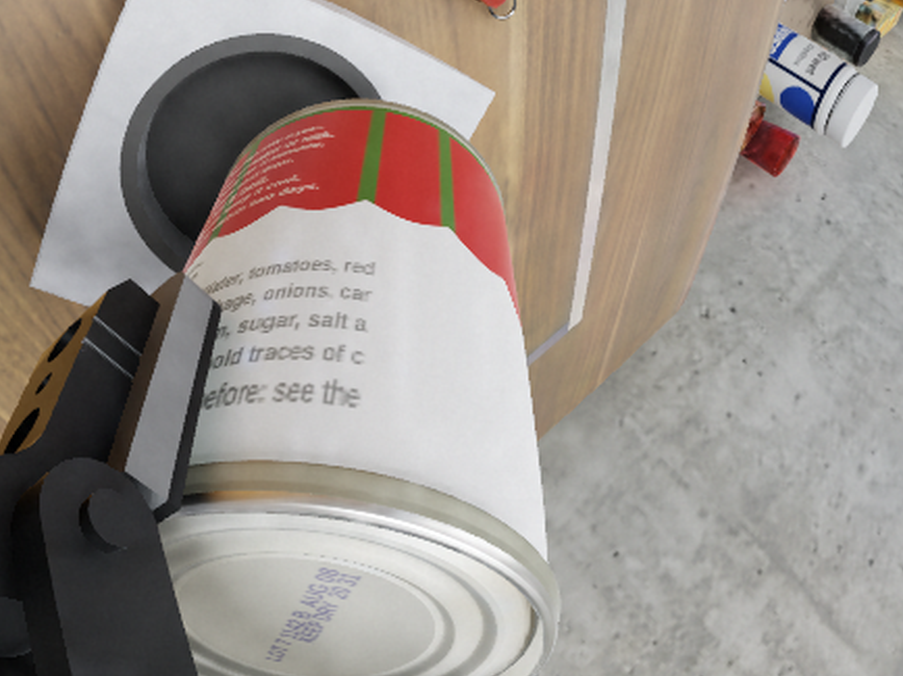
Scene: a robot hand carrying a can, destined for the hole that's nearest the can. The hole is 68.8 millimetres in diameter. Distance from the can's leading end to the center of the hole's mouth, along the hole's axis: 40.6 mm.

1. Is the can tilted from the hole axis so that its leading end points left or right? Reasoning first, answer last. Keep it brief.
Leading end at [361, 231]
50 mm back along its center line: [339, 380]
If it were straight, that would be at [400, 339]
The difference has a component of 65.9 px left
At about 5.77 px/mm, that's 65.9 / 5.77 = 11.4 mm
Its rear end leans asin(11.4 / 50) = 13° that way, so its leading end points right
So: Right
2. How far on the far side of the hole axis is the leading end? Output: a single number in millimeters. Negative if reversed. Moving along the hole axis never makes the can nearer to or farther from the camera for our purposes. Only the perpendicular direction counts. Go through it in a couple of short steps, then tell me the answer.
Leading end at [361, 231], hole at [260, 172]
Gap along the axis ≈ 40.6 mm
Pushed straight in, it lands at [342, 179]
Its miss has a component of 23.0 px away from the camera
Scale that way ≈ 3.38 px/mm
Offset = 23.0 / 3.38 = 6.8 mm
So: 6.8
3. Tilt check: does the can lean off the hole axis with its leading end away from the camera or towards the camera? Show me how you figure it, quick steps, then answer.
If it were straight, the can would be seen about 23° from end-on
It's seen about 32° from end-on
Its rear end leans 32 - 23 = 9° away from the camera, so its leading end points towards the camera
So: Towards
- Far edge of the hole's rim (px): [284, 281]
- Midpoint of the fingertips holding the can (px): [326, 471]
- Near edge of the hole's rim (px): [234, 52]
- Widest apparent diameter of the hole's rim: 245 px
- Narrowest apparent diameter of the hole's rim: 230 px
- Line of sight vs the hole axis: 17°
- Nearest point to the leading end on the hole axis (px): [260, 223]
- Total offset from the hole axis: 23.2 mm
